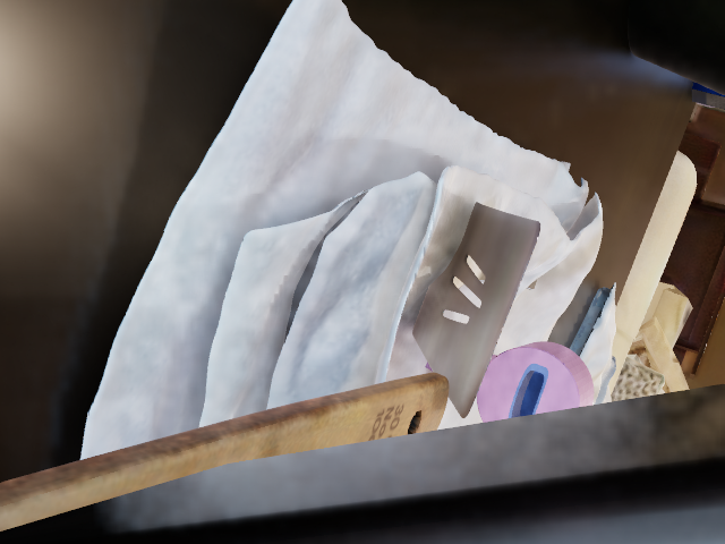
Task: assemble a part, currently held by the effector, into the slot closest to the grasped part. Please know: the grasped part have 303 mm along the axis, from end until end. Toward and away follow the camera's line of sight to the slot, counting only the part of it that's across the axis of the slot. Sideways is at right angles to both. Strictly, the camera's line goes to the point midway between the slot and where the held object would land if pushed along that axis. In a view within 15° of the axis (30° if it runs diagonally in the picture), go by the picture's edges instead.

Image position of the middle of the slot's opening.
[526, 399]
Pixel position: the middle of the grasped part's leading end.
[433, 409]
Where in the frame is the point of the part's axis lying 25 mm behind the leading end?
[395, 422]
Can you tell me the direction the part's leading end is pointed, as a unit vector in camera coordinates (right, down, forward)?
[0.44, 0.01, 0.90]
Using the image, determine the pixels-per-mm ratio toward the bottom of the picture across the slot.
2.7
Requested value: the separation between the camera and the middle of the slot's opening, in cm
33.9 cm
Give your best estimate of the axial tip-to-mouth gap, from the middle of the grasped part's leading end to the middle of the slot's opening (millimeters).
102.6
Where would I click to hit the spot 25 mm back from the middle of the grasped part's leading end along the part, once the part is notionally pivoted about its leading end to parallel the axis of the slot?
[398, 423]
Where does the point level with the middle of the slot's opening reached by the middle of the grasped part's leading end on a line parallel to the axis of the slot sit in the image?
[525, 371]
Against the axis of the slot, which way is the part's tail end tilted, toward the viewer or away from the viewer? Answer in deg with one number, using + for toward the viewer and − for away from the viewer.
-1
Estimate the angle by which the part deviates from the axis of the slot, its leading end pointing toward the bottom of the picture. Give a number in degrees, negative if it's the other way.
1
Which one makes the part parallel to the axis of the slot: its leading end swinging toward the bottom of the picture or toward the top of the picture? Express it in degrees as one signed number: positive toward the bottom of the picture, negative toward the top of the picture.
-1
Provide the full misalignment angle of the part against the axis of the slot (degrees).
2
